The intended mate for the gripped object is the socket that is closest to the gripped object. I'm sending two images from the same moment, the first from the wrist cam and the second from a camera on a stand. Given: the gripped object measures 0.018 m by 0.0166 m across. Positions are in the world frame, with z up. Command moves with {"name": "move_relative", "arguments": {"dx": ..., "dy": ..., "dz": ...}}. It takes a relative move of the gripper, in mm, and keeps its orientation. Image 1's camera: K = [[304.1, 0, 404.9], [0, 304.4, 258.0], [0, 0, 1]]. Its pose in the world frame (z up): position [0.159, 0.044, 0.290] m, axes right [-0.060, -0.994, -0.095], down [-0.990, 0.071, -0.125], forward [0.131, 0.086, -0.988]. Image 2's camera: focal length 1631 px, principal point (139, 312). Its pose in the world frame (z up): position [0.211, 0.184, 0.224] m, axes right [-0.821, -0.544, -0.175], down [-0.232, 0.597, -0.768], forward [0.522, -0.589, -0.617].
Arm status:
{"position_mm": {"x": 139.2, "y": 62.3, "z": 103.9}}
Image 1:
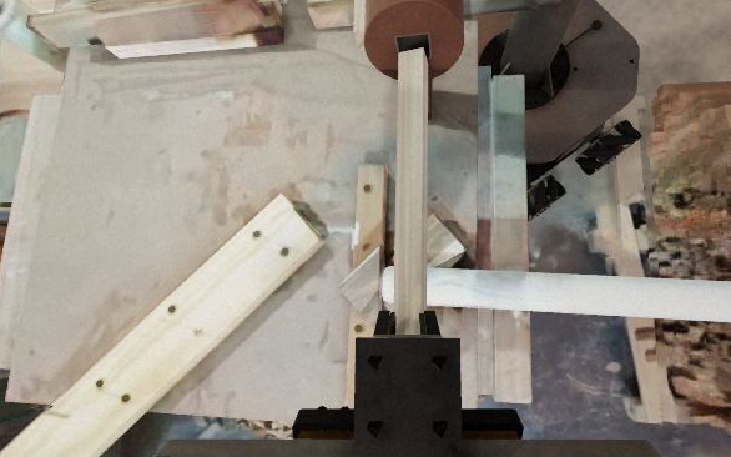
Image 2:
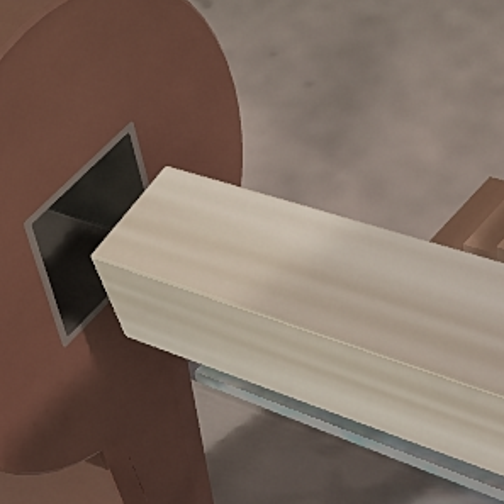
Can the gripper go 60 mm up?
{"name": "move_relative", "arguments": {"dx": 0.0, "dy": 0.0, "dz": 60.0}}
